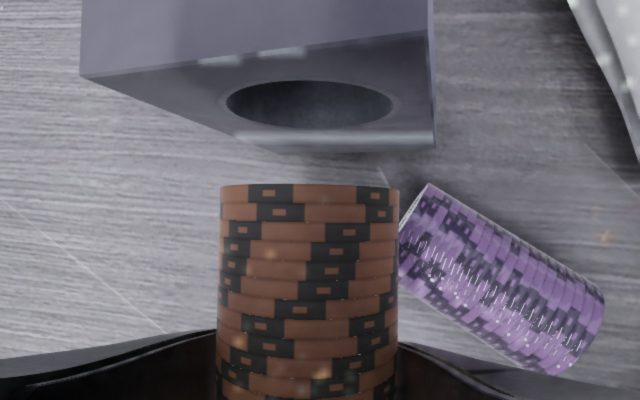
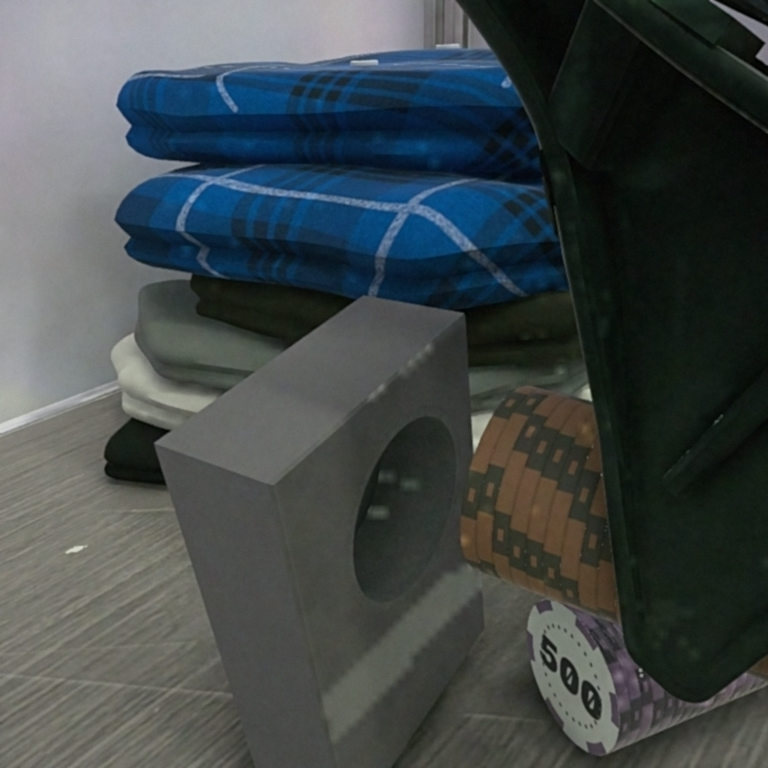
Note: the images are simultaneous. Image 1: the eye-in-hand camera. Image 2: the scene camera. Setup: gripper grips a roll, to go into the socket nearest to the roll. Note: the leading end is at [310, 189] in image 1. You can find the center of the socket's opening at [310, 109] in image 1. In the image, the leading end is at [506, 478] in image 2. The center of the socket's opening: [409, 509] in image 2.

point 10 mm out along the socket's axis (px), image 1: [309, 147]
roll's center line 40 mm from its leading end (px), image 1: [306, 370]
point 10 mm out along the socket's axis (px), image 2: [448, 522]
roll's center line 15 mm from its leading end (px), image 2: [576, 500]
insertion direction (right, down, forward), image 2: [-0.83, -0.20, 0.52]
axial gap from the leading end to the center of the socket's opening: 0.022 m
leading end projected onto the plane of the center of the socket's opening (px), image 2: [415, 451]
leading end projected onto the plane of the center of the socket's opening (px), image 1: [311, 92]

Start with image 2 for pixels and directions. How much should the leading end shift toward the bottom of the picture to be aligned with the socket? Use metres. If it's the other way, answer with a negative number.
0.012

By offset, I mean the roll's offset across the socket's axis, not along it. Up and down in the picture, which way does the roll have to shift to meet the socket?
Down

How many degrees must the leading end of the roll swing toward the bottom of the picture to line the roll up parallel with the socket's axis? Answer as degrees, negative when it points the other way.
1

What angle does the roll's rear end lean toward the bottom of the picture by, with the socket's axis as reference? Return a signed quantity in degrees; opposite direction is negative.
1

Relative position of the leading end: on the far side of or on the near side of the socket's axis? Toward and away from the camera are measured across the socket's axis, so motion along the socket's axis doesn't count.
near side

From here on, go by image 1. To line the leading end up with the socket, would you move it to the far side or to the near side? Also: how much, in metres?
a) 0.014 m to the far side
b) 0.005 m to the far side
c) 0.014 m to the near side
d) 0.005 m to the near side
a

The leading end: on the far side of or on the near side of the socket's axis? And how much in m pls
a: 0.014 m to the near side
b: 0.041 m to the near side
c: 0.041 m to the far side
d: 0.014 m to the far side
a

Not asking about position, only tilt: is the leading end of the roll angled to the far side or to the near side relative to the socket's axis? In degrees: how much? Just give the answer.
near side, 1°
